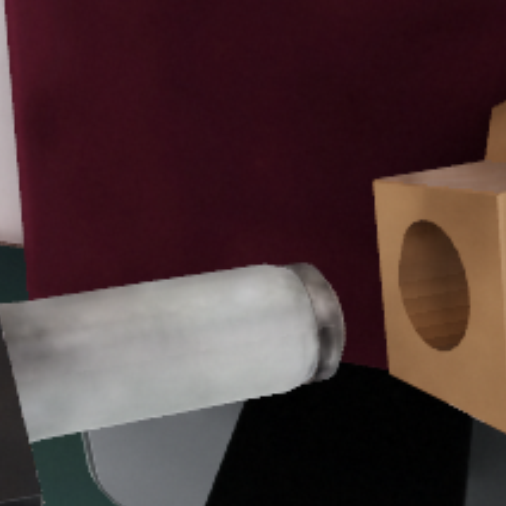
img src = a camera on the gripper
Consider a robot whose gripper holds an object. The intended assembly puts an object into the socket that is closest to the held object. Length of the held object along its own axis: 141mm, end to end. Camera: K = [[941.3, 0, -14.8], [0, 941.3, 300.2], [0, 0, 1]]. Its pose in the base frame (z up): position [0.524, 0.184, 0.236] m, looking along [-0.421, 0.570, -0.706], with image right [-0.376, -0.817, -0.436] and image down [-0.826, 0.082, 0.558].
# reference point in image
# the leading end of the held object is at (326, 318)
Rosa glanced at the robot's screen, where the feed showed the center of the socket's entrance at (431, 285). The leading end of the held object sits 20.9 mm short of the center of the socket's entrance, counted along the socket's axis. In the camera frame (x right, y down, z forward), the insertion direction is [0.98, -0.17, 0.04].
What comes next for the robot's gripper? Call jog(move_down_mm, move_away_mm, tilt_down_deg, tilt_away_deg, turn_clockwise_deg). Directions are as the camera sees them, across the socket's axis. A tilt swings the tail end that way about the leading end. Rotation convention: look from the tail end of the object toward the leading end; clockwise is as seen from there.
jog(-2.7, -2.0, 0, 1, 0)
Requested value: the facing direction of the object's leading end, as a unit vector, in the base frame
[-0.25, -0.79, -0.56]
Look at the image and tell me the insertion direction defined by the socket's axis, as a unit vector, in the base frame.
[-0.25, -0.80, -0.55]
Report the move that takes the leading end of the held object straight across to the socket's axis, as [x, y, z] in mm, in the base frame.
[3.3, -0.9, -0.1]
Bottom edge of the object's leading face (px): (336, 369)
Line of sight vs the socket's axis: 62.6 deg
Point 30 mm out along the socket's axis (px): (281, 312)
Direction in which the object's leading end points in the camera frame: [0.98, -0.17, 0.05]
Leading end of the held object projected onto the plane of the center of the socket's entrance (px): (429, 300)
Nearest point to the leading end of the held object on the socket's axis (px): (327, 304)
